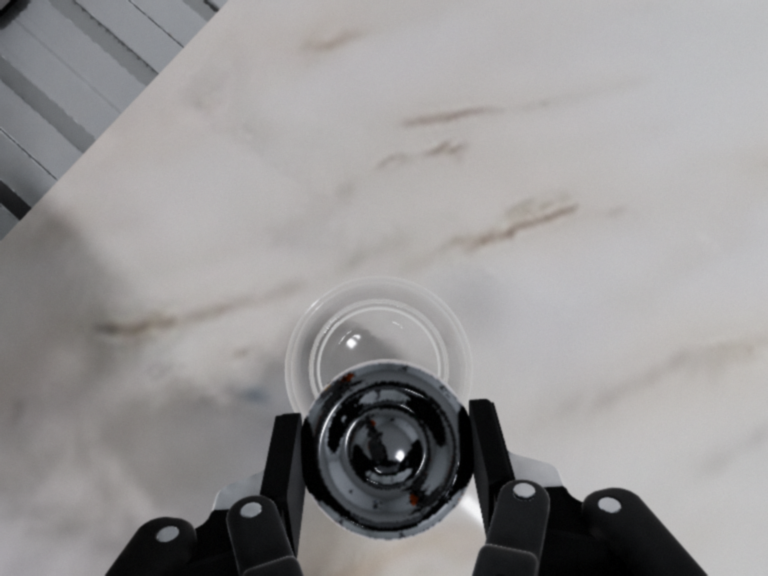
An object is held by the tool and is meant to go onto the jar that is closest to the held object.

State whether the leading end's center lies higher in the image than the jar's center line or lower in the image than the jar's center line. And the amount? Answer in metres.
0.024 m lower
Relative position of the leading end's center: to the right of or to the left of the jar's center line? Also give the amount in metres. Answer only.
0.003 m right
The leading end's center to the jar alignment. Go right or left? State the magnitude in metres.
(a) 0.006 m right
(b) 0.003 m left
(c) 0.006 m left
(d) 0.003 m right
b
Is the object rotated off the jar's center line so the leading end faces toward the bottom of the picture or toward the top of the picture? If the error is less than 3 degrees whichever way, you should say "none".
none
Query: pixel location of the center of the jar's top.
(379, 368)
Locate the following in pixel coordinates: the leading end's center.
(387, 445)
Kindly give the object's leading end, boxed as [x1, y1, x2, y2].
[301, 359, 473, 534]
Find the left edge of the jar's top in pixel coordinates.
(309, 368)
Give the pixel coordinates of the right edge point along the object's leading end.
(473, 445)
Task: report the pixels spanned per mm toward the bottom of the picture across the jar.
2.9
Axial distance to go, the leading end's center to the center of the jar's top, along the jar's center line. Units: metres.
Can't tell exactly from nearly end-on: roughly 0.009 to 0.035 m. A side view would settle it.
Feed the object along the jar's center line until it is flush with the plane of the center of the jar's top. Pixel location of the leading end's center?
(386, 438)
